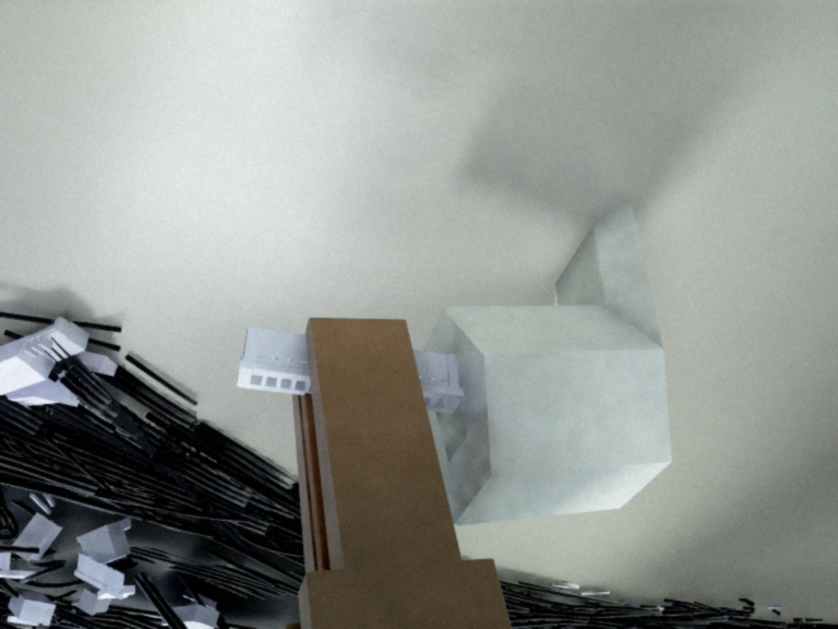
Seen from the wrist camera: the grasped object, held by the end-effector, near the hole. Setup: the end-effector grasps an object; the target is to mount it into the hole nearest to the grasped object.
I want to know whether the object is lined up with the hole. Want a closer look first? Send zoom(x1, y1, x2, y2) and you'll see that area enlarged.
zoom(290, 210, 610, 530)
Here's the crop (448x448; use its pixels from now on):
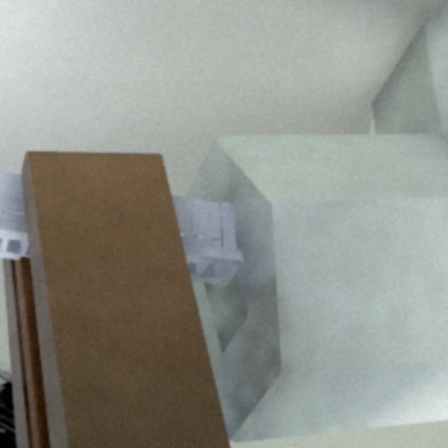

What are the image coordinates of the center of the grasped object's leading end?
(234, 243)

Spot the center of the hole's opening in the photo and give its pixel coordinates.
(221, 287)

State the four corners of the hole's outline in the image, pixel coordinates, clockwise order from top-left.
(221, 220), (248, 315), (222, 354), (198, 262)

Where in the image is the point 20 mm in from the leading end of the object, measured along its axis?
(43, 217)

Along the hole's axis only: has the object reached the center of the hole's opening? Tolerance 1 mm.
yes

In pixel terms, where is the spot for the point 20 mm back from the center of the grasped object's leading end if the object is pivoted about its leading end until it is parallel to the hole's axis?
(46, 251)

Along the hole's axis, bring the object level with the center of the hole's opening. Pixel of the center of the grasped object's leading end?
(238, 242)

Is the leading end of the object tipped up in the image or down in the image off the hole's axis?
down

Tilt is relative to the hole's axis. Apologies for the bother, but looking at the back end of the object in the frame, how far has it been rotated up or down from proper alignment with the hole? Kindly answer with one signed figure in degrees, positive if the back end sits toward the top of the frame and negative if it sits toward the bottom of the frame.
+10°

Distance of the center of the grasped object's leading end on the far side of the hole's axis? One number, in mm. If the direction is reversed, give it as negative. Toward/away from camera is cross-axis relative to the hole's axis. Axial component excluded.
-5

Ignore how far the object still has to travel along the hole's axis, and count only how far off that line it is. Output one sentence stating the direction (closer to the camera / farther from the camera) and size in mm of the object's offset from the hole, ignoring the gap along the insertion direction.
The object is 5 mm closer to the camera.

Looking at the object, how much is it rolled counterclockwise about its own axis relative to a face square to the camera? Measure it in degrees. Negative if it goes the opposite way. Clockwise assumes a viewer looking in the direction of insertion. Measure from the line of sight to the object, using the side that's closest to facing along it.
36

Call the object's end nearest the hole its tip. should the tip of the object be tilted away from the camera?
yes

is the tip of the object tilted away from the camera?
no

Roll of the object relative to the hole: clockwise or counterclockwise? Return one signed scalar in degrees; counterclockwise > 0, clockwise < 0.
2

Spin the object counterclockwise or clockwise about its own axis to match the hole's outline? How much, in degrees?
clockwise, 2°

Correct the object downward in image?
Yes

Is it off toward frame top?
Yes
